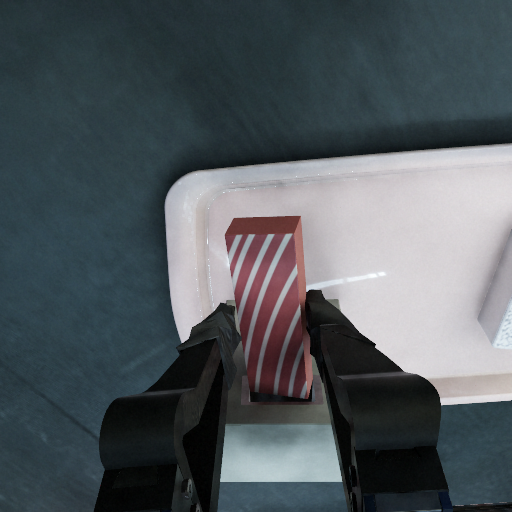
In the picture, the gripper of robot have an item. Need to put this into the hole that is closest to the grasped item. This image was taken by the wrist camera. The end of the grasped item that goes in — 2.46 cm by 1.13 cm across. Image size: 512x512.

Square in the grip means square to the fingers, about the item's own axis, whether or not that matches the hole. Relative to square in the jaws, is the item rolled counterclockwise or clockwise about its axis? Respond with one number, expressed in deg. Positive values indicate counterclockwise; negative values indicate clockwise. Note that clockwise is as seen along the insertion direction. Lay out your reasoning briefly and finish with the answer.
Across its leading end, its midline runs from [253, 382] to [310, 389]
Square in the fingers, that would run from [252, 387] to [311, 383]
So it's rolled about 15° clockwise
Final answer: -15
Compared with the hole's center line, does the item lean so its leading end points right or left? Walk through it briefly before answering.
Leading end at [281, 385]
50 mm back along its center line: [268, 288]
If it were straight, that would be at [282, 284]
The difference has a component of 14.0 px left
At about 2.74 px/mm, that's 14.0 / 2.74 = 5.1 mm
Its back end leans asin(5.1 / 50) = 6° that way, so its leading end points right
Final answer: right
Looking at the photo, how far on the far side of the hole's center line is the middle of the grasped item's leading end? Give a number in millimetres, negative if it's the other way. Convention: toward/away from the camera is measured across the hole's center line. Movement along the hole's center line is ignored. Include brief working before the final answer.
Leading end at [281, 385], hole at [281, 389]
Gap along the axis ≈ 1.9 mm
Pushed straight in, it lands at [281, 388]
Its miss has a component of 0.7 px away from the camera
Scale that way ≈ 1.73 px/mm
Offset = 0.7 / 1.73 = 0.4 mm
Final answer: +0.4
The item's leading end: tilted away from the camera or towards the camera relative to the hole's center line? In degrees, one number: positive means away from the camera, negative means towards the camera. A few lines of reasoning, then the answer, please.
If it were straight, the item would be seen about 46° from end-on
It's seen about 44° from end-on
Its back end leans 46 - 44 = 2° towards the camera, so its leading end points away from the camera
Final answer: +2
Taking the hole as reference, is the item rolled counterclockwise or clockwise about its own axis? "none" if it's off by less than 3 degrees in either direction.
clockwise
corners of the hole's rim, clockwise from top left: [249, 378], [312, 377], [315, 401], [248, 401]
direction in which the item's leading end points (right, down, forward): [0.12, 0.84, 0.53]
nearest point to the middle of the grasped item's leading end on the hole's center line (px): [281, 386]
